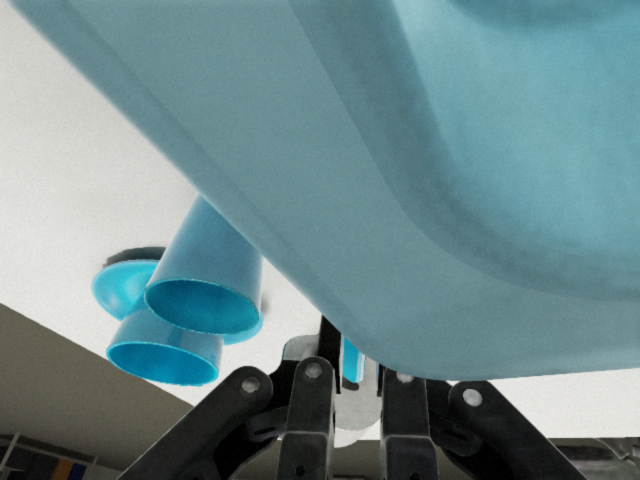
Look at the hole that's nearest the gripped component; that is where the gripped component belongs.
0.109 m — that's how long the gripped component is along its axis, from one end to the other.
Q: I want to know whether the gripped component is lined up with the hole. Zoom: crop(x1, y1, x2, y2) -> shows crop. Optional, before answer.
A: crop(300, 320, 400, 420)
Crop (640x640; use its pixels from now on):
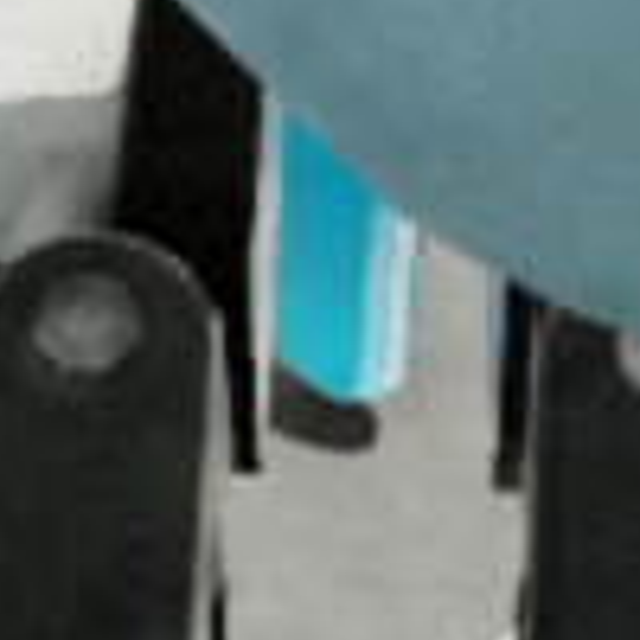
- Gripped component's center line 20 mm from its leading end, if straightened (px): (393, 304)
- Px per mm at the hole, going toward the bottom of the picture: 10.9
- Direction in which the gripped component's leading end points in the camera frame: [0.04, 0.63, 0.78]
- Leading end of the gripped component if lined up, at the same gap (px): (337, 351)
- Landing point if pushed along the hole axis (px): (304, 442)
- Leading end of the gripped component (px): (339, 387)

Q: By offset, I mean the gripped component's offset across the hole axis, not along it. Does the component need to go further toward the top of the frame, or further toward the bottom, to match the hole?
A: Further toward the top

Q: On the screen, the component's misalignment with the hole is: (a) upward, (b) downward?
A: (b) downward
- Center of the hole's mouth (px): (302, 406)
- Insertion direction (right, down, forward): [-0.16, 0.60, 0.78]
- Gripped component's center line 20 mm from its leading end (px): (344, 298)
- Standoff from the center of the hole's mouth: 14.8 mm

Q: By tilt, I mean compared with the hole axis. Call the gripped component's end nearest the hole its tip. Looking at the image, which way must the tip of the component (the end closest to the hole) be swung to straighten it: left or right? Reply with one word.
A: left
